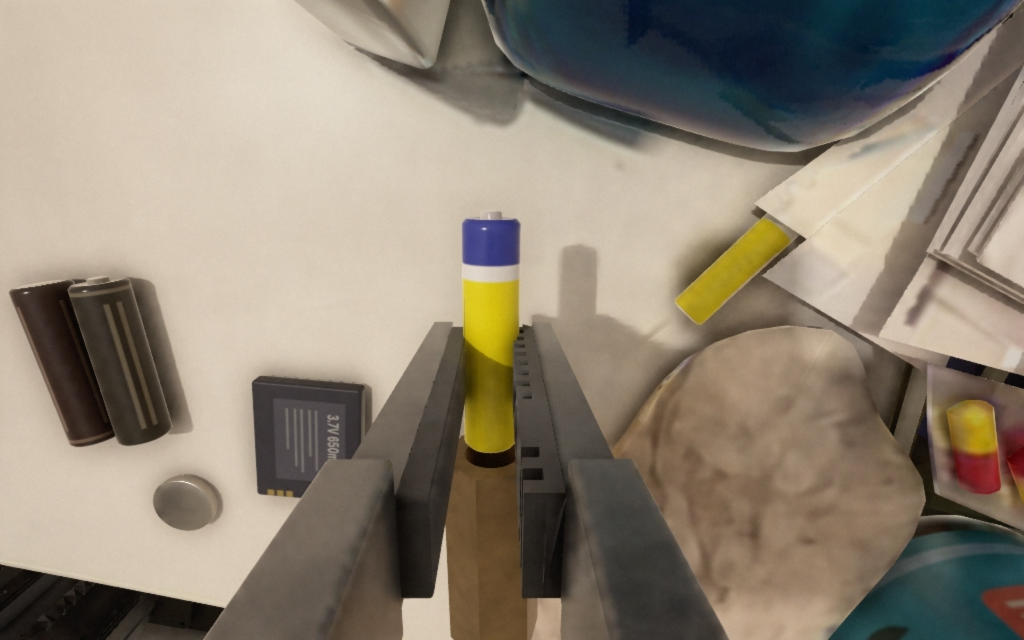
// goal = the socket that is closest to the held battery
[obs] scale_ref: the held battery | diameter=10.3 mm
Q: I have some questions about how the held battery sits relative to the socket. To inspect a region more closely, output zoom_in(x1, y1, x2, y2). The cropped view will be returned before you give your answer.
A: zoom_in(320, 240, 650, 570)
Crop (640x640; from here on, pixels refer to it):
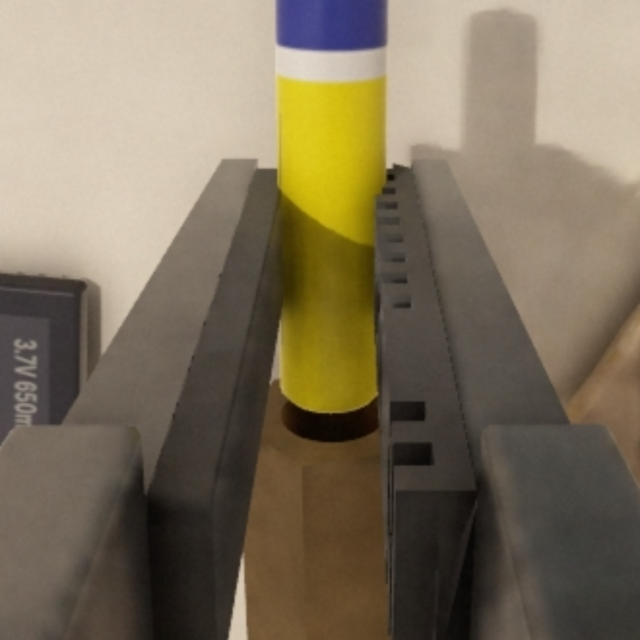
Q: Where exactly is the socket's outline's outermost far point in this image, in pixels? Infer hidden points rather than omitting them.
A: (333,386)
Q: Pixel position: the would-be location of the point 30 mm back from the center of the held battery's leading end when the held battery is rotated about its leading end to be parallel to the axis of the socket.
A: (326,101)
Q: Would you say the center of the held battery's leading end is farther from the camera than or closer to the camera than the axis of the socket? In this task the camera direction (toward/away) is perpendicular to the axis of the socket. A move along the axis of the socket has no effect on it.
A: Closer
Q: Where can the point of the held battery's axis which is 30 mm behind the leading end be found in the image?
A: (331,100)
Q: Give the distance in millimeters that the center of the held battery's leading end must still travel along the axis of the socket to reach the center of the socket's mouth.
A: 3 mm
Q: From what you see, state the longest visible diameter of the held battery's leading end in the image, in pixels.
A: 102 px
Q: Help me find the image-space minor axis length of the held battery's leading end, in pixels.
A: 51 px
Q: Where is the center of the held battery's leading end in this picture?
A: (331,392)
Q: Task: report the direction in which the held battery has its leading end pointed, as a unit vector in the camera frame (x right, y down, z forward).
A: [-0.01, 0.97, 0.26]
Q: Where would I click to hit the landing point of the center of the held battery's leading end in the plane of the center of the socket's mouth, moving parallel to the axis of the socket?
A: (332,423)
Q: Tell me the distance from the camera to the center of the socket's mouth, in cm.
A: 10.4 cm
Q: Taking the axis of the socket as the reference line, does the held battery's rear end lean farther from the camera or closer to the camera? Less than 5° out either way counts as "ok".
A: ok
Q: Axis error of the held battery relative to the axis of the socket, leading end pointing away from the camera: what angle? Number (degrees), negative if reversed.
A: -1
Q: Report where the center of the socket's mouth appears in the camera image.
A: (333,412)
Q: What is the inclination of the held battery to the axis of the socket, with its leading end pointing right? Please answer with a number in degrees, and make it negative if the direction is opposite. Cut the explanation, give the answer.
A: -1
